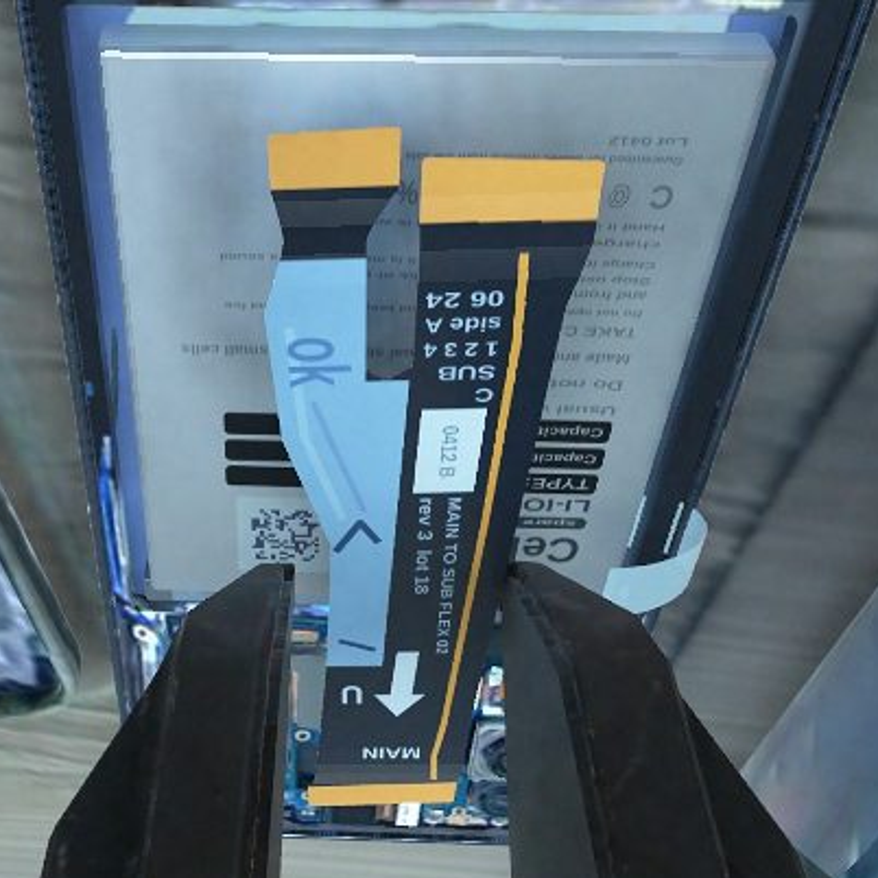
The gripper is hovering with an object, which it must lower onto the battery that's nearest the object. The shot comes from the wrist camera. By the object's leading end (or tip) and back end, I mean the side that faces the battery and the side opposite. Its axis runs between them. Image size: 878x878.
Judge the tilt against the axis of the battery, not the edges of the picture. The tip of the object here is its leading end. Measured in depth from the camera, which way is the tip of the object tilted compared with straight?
Toward the camera
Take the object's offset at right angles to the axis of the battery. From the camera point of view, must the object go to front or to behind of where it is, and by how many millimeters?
To front, 7 mm
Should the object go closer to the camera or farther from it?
Closer
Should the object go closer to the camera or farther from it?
Closer
